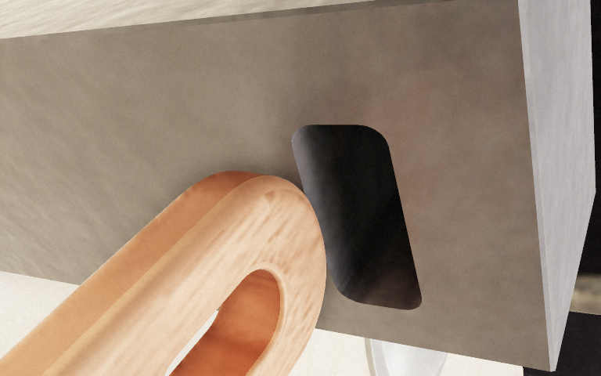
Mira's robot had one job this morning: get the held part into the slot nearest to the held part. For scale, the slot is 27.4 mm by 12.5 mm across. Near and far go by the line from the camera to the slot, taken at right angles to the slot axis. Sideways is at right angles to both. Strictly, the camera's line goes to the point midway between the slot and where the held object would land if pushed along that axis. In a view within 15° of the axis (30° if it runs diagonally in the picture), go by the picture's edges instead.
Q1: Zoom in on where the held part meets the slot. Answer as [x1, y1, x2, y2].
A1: [140, 0, 490, 350]
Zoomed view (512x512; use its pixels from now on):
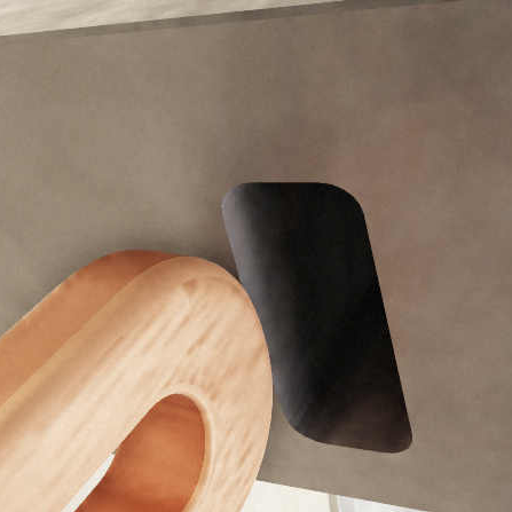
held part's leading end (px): [228, 319]
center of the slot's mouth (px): [318, 326]
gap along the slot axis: 0.002 m
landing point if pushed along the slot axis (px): [239, 304]
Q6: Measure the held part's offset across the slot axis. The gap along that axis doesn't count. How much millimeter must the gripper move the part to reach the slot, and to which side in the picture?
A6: 6 mm to the right
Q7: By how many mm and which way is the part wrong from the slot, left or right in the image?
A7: 6 mm left
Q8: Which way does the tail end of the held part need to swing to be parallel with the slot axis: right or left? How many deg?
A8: 4 degrees right
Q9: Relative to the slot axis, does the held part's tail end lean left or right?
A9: left
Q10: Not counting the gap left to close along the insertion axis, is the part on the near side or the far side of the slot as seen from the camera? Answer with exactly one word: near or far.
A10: far
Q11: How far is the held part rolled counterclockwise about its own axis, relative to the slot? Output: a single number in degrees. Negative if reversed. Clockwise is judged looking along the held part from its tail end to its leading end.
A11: -1
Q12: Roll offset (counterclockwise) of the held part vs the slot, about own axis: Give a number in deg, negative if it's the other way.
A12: -1
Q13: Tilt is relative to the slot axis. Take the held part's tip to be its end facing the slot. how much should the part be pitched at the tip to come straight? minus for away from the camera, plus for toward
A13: -4°
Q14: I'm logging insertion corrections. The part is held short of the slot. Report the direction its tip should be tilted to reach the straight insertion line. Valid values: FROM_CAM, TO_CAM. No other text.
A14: FROM_CAM
